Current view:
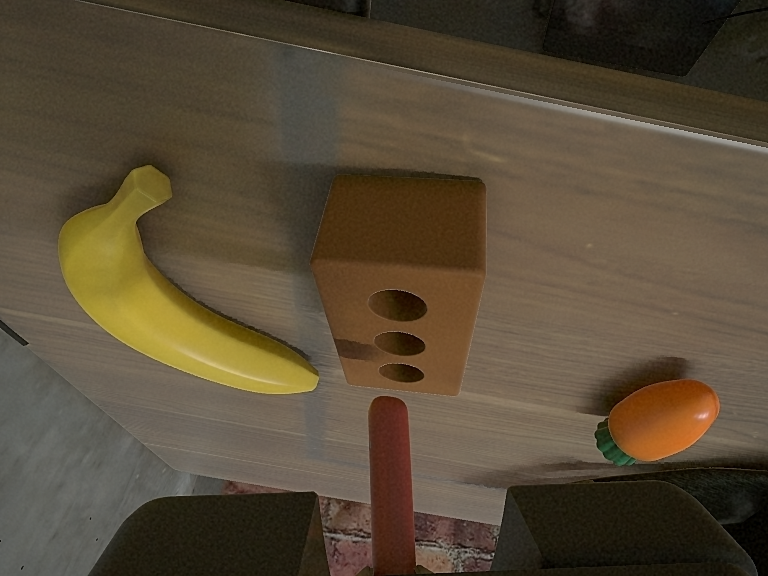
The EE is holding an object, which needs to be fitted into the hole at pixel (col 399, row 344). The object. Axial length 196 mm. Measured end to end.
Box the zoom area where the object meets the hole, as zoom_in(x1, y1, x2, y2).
zoom_in(210, 236, 550, 576)
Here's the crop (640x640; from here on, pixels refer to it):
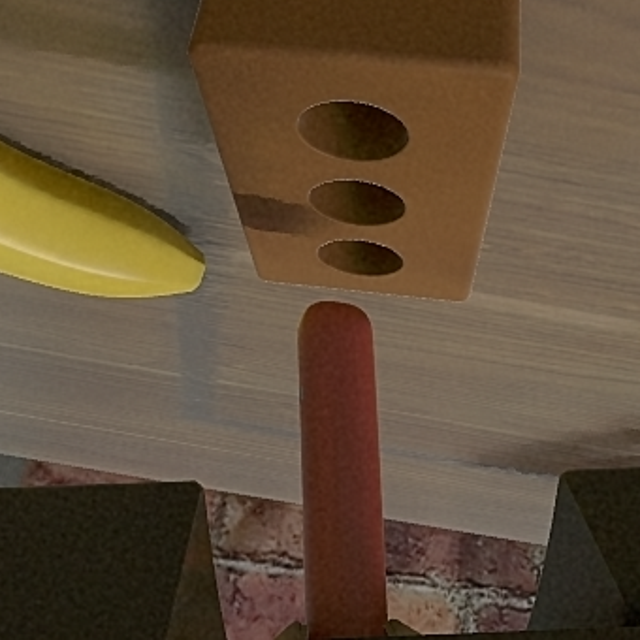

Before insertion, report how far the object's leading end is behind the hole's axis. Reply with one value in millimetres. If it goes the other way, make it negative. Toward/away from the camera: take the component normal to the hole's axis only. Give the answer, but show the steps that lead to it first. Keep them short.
Leading end at [333, 307], hole at [356, 204]
Gap along the axis ≈ 18.8 mm
Pushed straight in, it lands at [345, 224]
Its miss has a component of 21.6 px away from the viewer
Scale that way ≈ 2.13 px/mm
Offset = 21.6 / 2.13 = 10.1 mm
=> 10.1

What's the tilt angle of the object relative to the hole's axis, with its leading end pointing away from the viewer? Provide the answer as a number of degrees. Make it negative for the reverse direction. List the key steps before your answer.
If it were straight, the object would be seen about 70° from end-on
It's seen about 65° from end-on
Its tail end leans 70 - 65 = 5° toward the viewer, so its leading end points away from the viewer
=> 5

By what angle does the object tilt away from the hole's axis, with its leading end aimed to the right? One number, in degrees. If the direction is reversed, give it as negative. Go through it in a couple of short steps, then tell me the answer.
Leading end at [333, 307]
50 mm back along its center line: [322, 584]
If it were straight, that would be at [296, 585]
The difference has a component of 25.4 px to the right
At about 5.91 px/mm, that's 25.4 / 5.91 = 4.3 mm
Its tail end leans asin(4.3 / 50) = 5° that way, so its leading end points to the left
=> -5
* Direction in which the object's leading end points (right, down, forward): [0.04, -0.77, 0.63]
